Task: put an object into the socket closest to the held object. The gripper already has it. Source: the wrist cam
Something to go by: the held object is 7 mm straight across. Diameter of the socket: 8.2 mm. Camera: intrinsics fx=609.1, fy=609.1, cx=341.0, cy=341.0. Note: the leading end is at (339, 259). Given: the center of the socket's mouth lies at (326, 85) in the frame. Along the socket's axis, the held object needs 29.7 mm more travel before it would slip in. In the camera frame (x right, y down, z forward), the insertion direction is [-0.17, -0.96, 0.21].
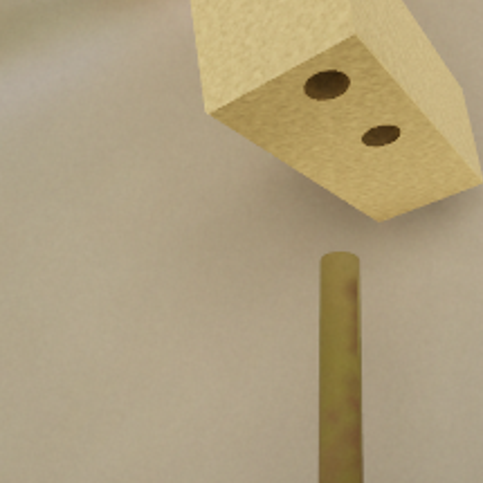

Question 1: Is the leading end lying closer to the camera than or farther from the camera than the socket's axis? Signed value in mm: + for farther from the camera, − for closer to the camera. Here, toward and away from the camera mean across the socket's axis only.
5

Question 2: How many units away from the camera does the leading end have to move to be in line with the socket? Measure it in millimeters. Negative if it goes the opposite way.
-5

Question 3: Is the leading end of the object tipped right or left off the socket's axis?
right

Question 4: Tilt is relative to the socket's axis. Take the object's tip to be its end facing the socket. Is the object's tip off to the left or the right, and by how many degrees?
The right, 9°

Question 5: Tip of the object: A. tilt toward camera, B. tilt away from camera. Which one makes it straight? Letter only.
A

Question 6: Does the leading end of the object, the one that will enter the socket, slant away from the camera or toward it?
away

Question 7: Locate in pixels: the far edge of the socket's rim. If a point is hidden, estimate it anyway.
(329, 99)

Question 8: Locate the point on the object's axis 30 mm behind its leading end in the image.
(340, 433)

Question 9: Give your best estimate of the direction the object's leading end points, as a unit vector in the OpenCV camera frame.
[0.00, -0.95, 0.30]

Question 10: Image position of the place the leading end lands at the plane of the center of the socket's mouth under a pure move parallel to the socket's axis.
(312, 106)
